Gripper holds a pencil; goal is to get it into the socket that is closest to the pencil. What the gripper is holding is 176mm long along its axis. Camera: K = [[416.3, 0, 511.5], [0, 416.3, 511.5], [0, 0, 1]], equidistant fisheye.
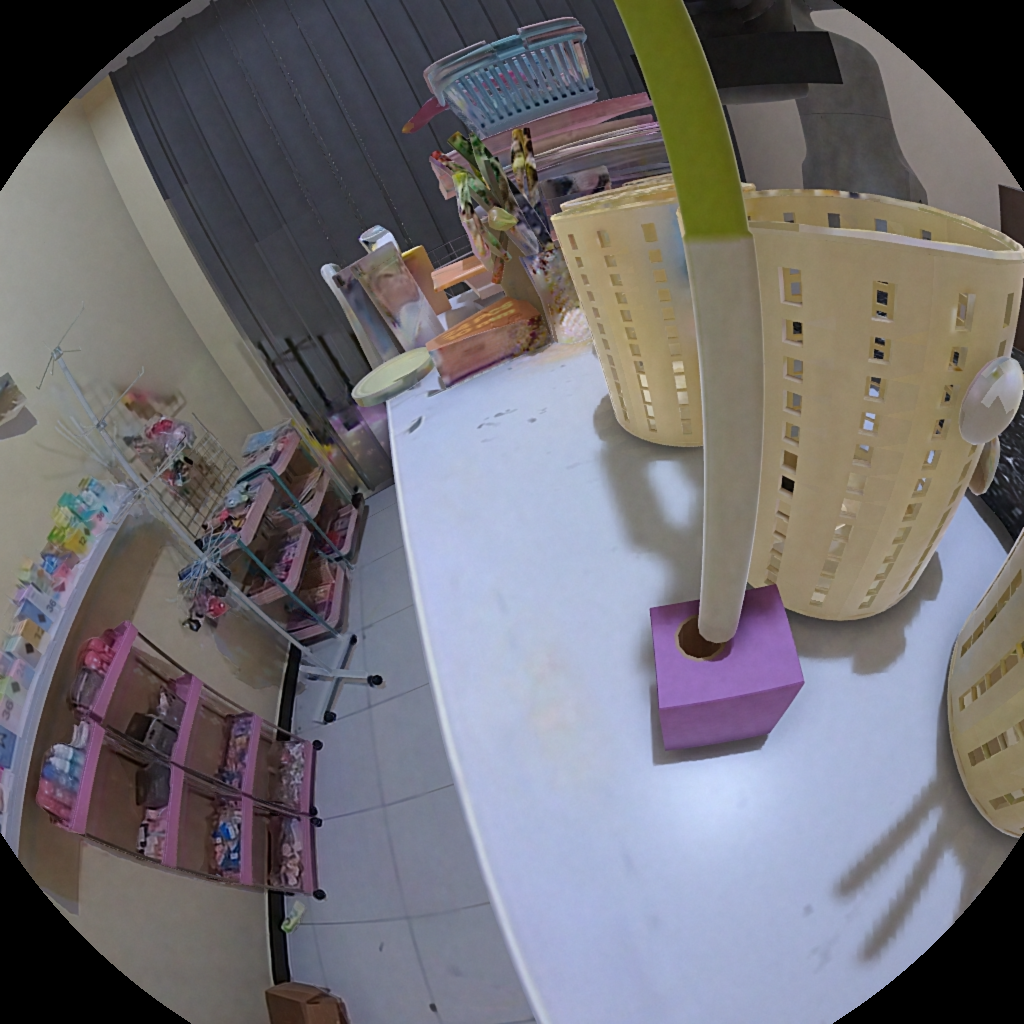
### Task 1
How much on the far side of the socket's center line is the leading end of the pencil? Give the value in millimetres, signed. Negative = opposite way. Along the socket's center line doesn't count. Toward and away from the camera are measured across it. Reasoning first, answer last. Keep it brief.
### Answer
Leading end at (716, 631), socket at (700, 636)
Gap along the axis ≈ 4.6 mm
Pushed straight in, it lands at (715, 642)
Its miss has a component of 5.1 px closer to the camera
Scale that way ≈ 4.61 px/mm
Offset = 5.1 / 4.61 = 1.1 mm
Answer: -1.1
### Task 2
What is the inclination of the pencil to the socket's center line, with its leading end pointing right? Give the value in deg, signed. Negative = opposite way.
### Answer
-3
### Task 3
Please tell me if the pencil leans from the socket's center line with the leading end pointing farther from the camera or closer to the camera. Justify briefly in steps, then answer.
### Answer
Leading end at (716, 631)
50 mm back along its center line: (731, 350)
If it were straight, that would be at (718, 380)
The difference has a component of 35.2 px farther from the camera
At about 4.4 px/mm, that's 35.2 / 4.4 = 8.0 mm
Its top leans asin(8.0 / 50) = 9° that way, so its leading end points closer to the camera
Answer: Closer
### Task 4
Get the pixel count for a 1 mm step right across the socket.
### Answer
5.0
